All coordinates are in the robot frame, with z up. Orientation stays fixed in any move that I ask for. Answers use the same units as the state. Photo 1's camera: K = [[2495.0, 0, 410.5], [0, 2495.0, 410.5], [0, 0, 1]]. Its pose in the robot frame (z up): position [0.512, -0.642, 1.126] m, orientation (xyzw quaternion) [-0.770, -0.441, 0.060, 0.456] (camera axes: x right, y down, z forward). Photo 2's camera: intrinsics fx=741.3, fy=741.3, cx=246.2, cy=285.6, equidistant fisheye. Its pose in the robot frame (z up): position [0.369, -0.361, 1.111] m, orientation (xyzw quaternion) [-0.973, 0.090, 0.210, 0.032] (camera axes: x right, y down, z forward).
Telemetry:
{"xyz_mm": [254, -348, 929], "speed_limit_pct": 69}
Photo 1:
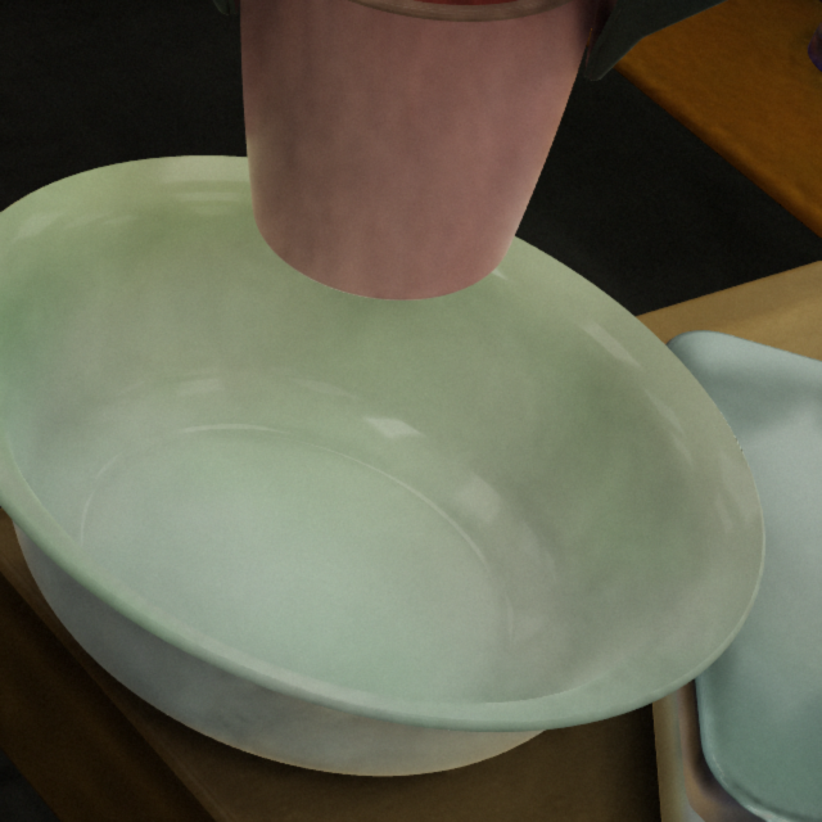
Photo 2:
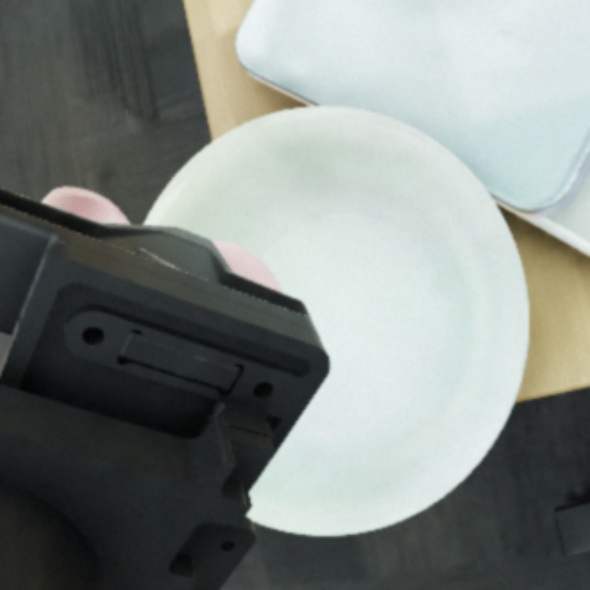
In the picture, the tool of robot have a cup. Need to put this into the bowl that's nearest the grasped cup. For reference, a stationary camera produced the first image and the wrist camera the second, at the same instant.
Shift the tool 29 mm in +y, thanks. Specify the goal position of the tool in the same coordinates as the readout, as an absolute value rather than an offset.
[254, -319, 929]
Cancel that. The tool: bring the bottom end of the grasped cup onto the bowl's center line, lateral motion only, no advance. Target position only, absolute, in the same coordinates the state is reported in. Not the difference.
[272, -355, 929]
